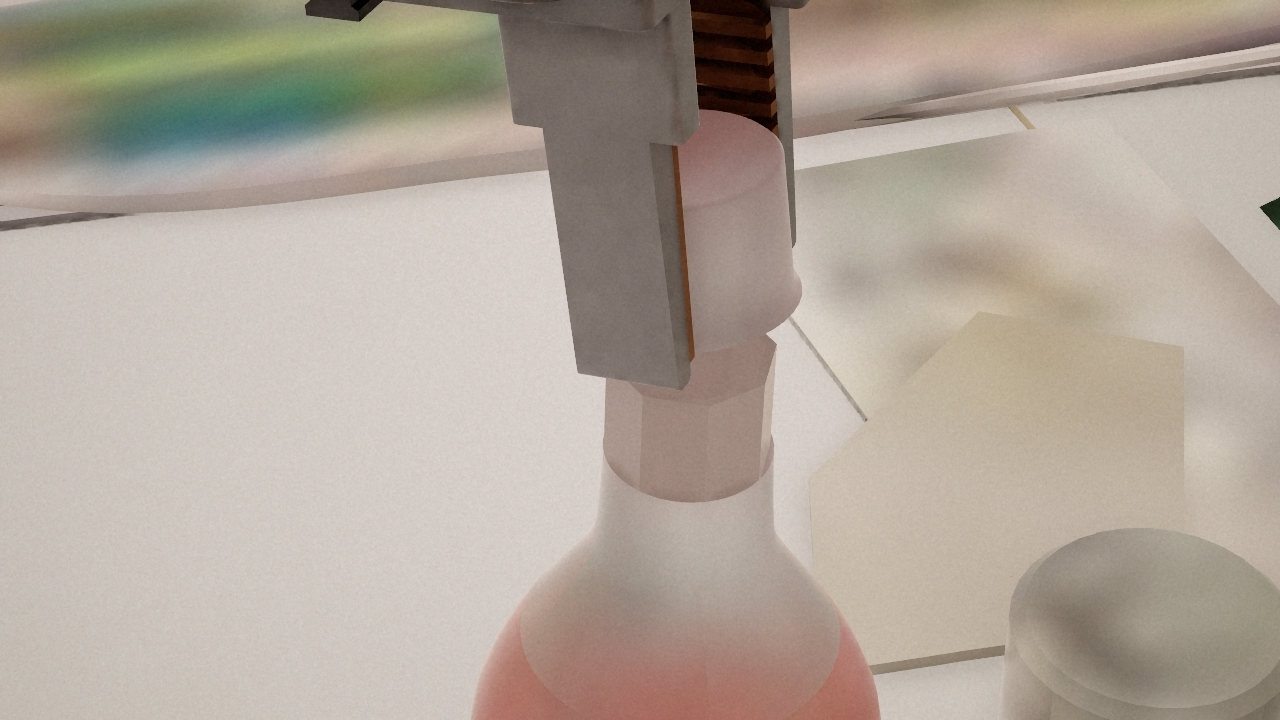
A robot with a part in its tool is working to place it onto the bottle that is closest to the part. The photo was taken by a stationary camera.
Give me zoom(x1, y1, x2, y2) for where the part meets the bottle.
zoom(490, 110, 860, 480)
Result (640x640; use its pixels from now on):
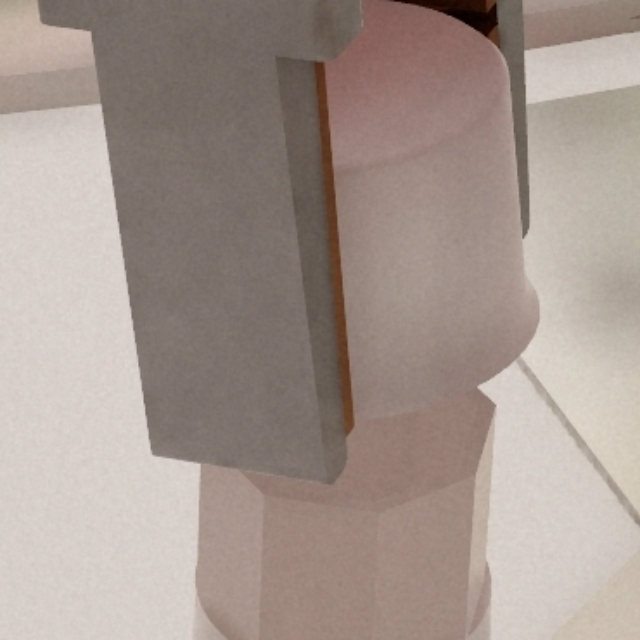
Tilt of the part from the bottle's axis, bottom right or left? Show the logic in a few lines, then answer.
Bottom at (346, 323)
10 mm back along its center line: (335, 215)
If it were straight, that would be at (351, 224)
The difference has a component of 15.9 px left
At about 12.46 px/mm, that's 15.9 / 12.46 = 1.3 mm
Its rear end leans asin(1.3 / 10) = 7° that way, so its bottom points right
So: Right
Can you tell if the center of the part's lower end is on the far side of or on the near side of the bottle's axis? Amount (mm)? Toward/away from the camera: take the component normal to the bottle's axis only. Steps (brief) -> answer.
Bottom at (346, 323), bottle at (350, 418)
Gap along the axis ≈ 8.2 mm
Pushed straight on, it lands at (342, 401)
Its miss has a component of 16.3 px to the far side
Scale that way ≈ 7.57 px/mm
Offset = 16.3 / 7.57 = 2.2 mm
So: 2.2 mm to the far side
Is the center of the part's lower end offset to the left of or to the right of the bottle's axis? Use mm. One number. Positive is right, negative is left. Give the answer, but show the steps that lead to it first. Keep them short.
Bottom at (346, 323), bottle at (350, 418)
Gap along the axis ≈ 8.2 mm
Pushed straight on, it lands at (342, 401)
Its miss has a component of 8.5 px left
Scale that way ≈ 12.2 px/mm
Offset = 8.5 / 12.2 = 0.7 mm
So: -0.7
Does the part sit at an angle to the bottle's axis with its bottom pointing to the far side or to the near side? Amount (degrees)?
8° to the near side
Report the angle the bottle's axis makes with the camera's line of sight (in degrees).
52
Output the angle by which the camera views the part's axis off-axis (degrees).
60
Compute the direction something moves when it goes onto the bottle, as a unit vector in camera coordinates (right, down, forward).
[-0.03, 0.78, 0.62]
